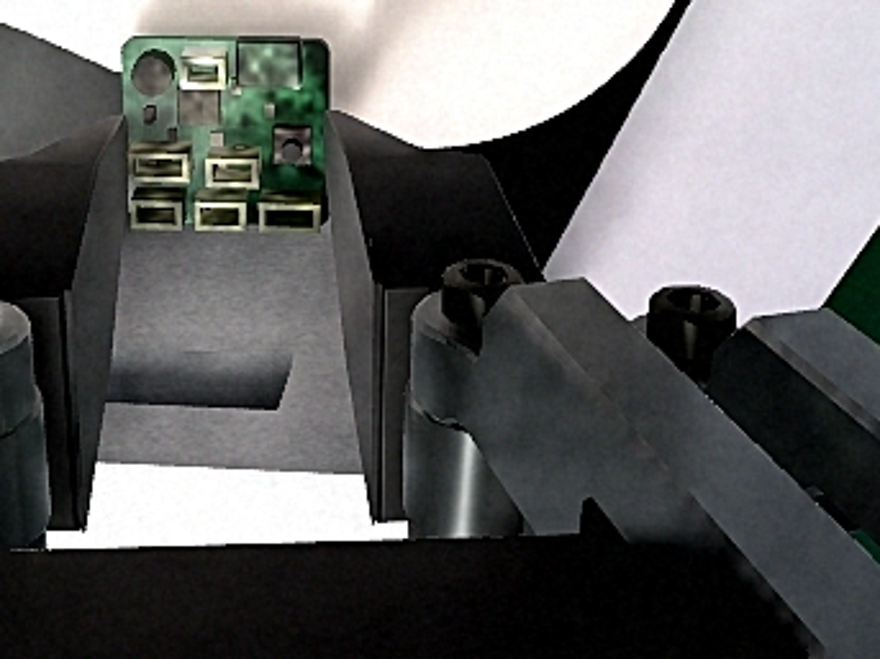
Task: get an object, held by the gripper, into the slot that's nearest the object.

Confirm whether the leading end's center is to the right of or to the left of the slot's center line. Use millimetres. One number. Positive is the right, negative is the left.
7
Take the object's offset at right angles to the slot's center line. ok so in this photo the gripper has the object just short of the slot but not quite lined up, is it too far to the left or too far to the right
too far to the right
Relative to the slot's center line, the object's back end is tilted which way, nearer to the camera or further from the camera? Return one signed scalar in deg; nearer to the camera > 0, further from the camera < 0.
-12.6
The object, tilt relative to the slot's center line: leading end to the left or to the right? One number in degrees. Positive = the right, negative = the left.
-1.6
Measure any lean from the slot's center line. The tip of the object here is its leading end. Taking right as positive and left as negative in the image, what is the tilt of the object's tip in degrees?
-1.6°
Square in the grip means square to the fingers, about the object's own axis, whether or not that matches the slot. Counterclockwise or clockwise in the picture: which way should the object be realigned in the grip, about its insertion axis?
counterclockwise
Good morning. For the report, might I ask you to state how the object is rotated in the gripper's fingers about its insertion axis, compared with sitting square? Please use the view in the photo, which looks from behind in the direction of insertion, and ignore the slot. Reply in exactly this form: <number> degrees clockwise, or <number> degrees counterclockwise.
6.7 degrees clockwise
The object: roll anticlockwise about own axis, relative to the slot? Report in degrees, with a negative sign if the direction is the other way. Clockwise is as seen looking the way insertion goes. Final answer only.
0.0
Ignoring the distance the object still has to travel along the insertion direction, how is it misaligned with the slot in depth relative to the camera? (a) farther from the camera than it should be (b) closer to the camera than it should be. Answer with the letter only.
a
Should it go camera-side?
Yes.
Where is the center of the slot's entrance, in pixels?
(177, 377)
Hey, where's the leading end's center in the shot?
(227, 228)
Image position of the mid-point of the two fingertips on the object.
(226, 135)
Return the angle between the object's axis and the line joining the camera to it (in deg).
65.2
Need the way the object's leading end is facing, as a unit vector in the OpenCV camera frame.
[0.01, 0.94, 0.33]
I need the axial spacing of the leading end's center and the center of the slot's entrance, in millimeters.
21
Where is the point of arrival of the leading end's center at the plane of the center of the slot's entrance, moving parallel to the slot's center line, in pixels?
(234, 362)
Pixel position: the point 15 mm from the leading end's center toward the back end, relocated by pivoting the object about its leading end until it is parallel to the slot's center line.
(222, 123)
